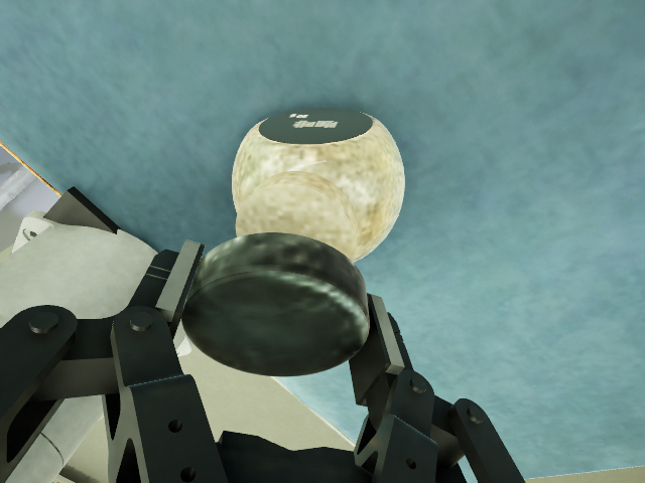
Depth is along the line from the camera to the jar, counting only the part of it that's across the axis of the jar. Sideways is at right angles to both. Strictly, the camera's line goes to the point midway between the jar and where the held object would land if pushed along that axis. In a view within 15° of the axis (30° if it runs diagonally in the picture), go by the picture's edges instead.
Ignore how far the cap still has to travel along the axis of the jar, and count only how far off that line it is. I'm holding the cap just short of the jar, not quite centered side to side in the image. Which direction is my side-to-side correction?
Leftward.

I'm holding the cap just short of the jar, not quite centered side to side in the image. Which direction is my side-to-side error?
Rightward.

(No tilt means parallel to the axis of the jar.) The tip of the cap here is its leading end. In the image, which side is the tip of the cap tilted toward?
Left

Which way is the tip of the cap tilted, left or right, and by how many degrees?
Left, 13 degrees

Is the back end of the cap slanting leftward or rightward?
It slants rightward.

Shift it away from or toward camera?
Toward

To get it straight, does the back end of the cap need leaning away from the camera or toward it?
Toward the camera

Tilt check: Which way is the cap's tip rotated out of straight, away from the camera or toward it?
The tip is rotated 4° toward the camera.

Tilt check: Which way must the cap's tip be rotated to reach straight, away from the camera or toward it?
The tip must be rotated 4° away from the camera.
